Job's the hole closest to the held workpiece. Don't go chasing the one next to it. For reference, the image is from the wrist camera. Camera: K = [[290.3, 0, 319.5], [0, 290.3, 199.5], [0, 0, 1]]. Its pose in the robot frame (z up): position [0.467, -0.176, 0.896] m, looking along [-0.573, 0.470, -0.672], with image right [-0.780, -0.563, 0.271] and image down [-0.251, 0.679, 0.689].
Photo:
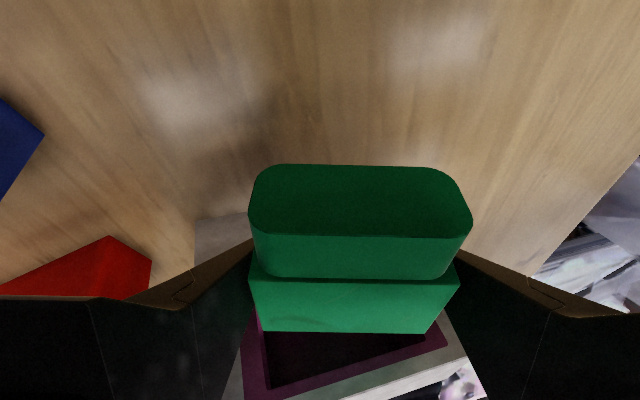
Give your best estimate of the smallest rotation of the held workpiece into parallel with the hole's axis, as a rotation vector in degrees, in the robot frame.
[0, 0, 0]
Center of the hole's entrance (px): (337, 321)
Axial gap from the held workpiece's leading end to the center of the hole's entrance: 10.5 mm
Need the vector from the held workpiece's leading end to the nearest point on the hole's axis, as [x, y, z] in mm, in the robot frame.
[2.8, 1.9, 6.3]
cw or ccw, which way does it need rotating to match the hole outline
ccw
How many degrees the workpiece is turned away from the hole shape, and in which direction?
16° clockwise
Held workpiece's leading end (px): (342, 294)
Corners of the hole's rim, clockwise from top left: (254, 303), (390, 269), (426, 340), (266, 391)
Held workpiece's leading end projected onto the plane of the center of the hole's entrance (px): (340, 305)
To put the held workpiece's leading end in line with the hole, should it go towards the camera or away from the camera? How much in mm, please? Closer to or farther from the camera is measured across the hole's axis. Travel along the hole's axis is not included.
Towards, 7.1 mm
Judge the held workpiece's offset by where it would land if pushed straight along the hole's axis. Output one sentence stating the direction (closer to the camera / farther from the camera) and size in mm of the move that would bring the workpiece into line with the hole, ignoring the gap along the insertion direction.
Move it 7.1 mm closer to the camera.
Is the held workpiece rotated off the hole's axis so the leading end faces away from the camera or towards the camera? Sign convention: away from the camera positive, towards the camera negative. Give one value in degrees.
0
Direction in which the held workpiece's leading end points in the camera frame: [-0.02, 0.71, 0.71]
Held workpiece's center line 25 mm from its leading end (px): (347, 261)
